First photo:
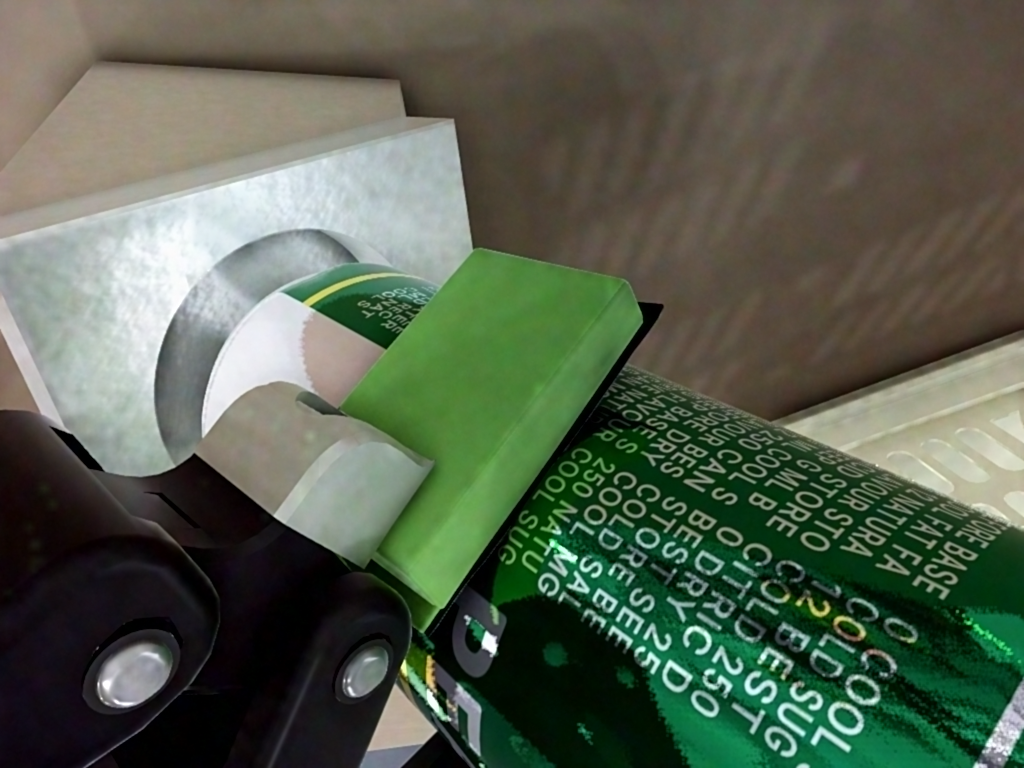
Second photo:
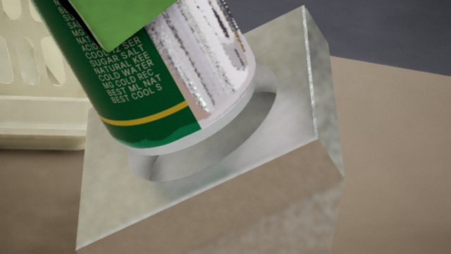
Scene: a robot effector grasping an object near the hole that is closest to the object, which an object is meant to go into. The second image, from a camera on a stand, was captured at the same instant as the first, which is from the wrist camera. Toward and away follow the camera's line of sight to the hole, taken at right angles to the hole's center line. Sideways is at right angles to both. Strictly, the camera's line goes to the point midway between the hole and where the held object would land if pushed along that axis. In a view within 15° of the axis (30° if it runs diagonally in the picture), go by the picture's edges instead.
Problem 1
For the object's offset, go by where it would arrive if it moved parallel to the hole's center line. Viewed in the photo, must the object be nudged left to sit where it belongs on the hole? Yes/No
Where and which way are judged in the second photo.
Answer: No
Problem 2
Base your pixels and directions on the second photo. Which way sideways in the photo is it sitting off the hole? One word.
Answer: left
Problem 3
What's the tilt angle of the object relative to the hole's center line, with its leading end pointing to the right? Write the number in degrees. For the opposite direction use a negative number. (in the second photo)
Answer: -4
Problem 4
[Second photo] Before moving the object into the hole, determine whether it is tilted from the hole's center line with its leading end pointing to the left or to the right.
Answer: left
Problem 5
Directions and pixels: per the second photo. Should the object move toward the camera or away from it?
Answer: toward
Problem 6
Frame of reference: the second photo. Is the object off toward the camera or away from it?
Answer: away
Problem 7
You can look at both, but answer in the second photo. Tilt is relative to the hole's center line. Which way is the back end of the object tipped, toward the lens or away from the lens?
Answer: Away from the lens
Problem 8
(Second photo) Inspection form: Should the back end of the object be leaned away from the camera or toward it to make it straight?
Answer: The back end should be leaned 2° toward the camera.
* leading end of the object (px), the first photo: (329, 392)
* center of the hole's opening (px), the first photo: (306, 376)
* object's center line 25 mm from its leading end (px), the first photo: (404, 442)
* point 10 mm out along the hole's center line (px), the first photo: (335, 391)
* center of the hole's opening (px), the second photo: (201, 120)
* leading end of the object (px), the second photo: (190, 109)
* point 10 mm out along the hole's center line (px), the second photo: (186, 97)
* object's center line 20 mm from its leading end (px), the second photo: (162, 60)
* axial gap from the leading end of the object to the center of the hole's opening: 4 mm
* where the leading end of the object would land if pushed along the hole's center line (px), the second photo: (195, 117)
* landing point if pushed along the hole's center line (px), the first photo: (319, 386)
